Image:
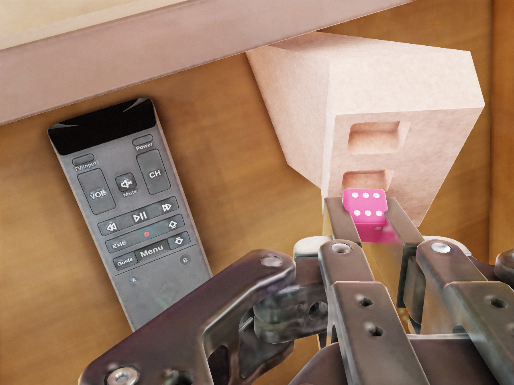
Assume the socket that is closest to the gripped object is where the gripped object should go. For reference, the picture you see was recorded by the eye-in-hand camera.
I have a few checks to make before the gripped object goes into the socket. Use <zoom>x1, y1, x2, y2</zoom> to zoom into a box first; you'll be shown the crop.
<zoom>300, 150, 420, 270</zoom>
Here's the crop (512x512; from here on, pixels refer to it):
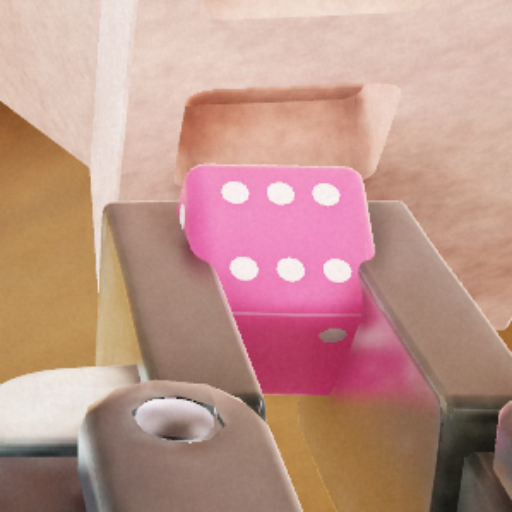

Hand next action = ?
Tilt the gripped object's back end 8° away from the camera, pivoting on its leading end. Turn it 5° counterclockwise, as seen from its back end. Shift the gripped object 3 mm right and 4 mm away from the camera. Then push it straight in.

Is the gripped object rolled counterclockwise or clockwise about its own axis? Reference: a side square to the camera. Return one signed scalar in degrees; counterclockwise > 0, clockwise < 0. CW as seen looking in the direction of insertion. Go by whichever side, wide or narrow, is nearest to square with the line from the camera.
-15

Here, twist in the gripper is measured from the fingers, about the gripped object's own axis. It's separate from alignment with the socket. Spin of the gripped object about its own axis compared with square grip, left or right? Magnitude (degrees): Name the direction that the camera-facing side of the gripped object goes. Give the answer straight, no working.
right, 2°
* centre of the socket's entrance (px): (283, 138)
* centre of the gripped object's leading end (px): (258, 207)
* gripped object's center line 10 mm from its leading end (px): (272, 312)
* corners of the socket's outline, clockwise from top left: (186, 90), (405, 81), (371, 182), (171, 189)
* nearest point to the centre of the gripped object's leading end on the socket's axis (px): (293, 223)
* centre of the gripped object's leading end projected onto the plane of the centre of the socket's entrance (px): (249, 121)
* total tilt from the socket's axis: 8°
